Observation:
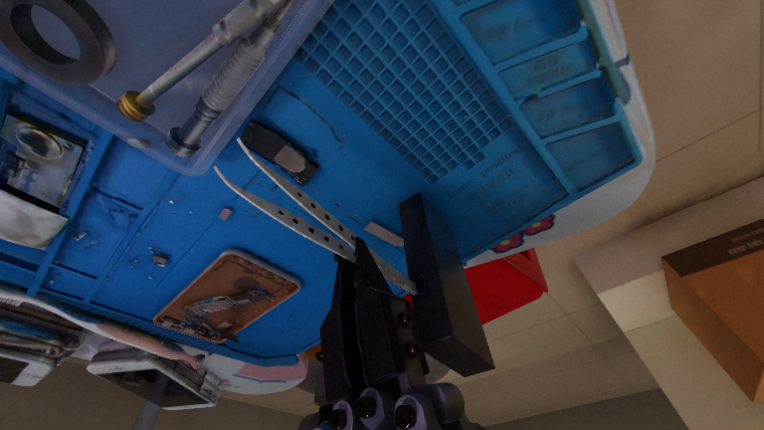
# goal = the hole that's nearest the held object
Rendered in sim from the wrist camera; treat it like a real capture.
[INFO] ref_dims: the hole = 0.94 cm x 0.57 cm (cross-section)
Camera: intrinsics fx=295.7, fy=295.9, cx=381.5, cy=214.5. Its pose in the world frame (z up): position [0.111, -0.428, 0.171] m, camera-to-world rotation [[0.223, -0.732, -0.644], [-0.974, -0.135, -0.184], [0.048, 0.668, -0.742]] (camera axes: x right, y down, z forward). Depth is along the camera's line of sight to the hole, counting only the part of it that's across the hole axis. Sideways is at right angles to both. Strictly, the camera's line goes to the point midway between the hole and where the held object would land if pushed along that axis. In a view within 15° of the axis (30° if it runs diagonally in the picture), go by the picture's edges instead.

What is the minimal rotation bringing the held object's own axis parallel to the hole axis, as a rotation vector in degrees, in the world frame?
[1, -1, -6]
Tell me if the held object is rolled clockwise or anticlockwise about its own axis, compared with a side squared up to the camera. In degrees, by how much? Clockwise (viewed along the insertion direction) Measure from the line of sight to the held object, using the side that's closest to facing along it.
29.9° clockwise
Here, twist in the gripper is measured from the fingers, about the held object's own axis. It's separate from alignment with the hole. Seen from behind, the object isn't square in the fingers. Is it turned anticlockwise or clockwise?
anticlockwise
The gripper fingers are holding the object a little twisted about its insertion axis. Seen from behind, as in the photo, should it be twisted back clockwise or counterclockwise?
Clockwise
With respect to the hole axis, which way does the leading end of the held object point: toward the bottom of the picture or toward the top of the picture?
Up
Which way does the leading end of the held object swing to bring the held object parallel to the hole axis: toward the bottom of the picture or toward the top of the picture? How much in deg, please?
4.2° down
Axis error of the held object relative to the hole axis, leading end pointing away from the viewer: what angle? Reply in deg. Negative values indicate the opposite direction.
-4.9
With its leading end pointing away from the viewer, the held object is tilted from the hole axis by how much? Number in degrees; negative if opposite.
-4.9
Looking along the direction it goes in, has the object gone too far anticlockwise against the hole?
Yes
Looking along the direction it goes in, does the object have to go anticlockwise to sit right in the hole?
No
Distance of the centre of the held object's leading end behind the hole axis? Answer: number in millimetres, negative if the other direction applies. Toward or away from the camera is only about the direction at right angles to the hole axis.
-1.9
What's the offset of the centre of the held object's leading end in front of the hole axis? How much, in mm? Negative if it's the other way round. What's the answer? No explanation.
1.9
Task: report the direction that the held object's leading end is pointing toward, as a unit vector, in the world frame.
[-0.57, -0.82, 0.03]
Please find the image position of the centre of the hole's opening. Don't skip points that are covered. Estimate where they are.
(419, 285)
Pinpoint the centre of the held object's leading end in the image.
(414, 289)
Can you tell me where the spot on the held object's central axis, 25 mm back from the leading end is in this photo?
(382, 268)
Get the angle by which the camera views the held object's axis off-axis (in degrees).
47.1
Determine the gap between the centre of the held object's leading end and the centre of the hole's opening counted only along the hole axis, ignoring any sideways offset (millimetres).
3.4
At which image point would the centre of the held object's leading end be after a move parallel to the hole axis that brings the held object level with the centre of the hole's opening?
(417, 292)
